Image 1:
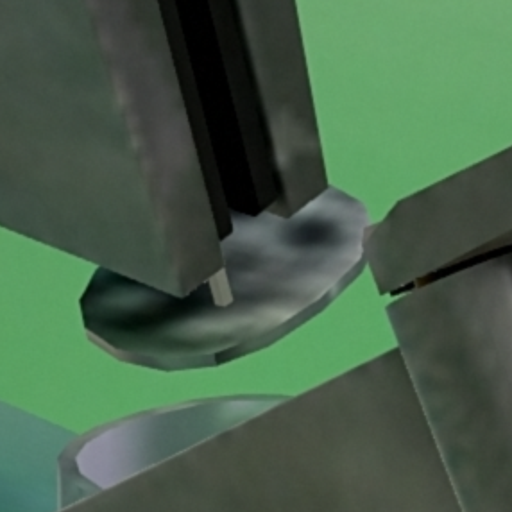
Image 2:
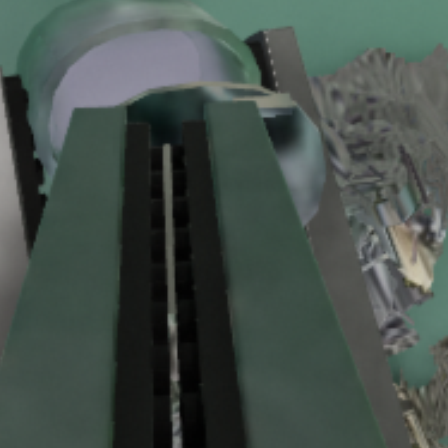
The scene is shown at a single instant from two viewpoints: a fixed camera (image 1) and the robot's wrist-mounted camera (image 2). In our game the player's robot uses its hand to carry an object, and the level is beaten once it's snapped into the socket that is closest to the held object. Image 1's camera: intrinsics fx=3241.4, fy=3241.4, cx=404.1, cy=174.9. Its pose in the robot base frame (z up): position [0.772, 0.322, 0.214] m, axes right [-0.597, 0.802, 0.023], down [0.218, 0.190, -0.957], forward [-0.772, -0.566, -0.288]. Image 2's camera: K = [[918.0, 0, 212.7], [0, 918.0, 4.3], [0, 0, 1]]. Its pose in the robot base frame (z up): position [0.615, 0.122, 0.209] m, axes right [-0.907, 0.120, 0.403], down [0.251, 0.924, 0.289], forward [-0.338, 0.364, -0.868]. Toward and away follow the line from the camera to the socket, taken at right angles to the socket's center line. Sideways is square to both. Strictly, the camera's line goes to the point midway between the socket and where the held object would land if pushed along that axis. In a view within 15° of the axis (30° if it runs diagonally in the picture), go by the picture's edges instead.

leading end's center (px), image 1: (229, 276)
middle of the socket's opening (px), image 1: (229, 453)
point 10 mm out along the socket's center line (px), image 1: (230, 333)
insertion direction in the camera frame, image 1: [-0.02, 0.96, 0.29]
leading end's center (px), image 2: (204, 172)
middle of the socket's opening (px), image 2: (153, 115)
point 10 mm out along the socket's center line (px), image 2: (187, 153)
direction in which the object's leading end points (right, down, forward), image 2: [-0.07, -0.35, 0.94]
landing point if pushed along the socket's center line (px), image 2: (153, 114)
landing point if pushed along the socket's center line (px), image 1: (228, 453)
